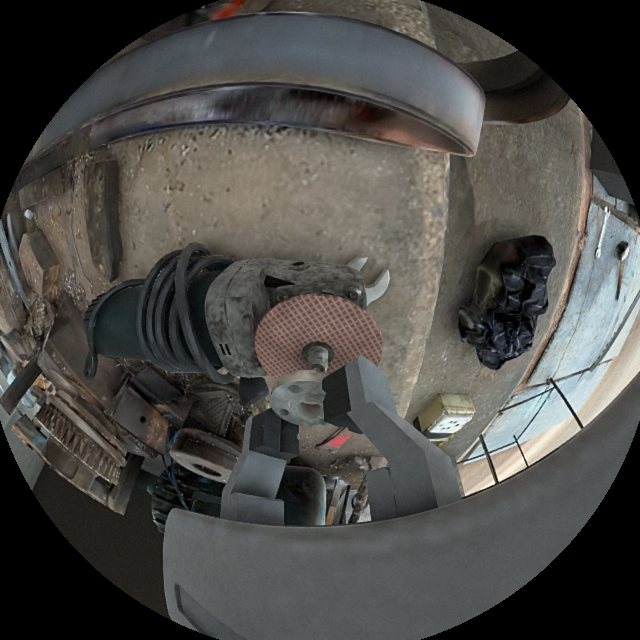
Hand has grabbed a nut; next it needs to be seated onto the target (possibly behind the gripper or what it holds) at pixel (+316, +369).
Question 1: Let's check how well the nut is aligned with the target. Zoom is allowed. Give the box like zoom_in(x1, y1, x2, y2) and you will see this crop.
zoom_in(290, 320, 410, 440)
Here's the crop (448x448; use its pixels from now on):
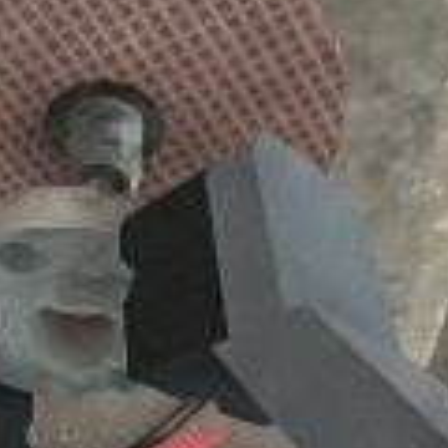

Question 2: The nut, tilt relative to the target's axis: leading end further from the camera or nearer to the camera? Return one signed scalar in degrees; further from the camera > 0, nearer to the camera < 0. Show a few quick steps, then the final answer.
If it were straight, the nut would be seen about 52° from end-on
It's seen about 53° from end-on
Its back end leans 53 - 52 = 1° further from the camera, so its leading end points nearer to the camera
Final answer: -1

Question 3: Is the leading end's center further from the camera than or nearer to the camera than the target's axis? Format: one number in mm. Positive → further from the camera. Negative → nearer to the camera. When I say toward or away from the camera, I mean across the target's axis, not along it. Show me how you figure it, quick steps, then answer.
Leading end at [77, 286], target at [99, 185]
Gap along the axis ≈ 18.8 mm
Pushed straight on, it lands at [89, 162]
Its miss has a component of 22.4 px nearer to the camera
Scale that way ≈ 5.92 px/mm
Offset = 22.4 / 5.92 = 3.8 mm
Final answer: -3.8

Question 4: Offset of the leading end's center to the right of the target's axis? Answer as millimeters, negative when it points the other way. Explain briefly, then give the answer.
Leading end at [77, 286], target at [99, 185]
Gap along the axis ≈ 18.8 mm
Pushed straight on, it lands at [89, 162]
Its miss has a component of 12.2 px to the left
Scale that way ≈ 8.36 px/mm
Offset = 12.2 / 8.36 = 1.5 mm
Final answer: -1.5

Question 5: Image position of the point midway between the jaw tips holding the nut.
[68, 283]

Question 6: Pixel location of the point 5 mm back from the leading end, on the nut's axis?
[73, 325]

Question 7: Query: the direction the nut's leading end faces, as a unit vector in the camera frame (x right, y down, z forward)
[0.05, -0.55, 0.83]

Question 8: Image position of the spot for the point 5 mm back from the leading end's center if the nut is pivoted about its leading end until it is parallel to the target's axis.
[73, 325]

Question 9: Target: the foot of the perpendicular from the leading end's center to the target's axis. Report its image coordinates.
[89, 309]

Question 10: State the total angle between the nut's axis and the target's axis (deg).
1
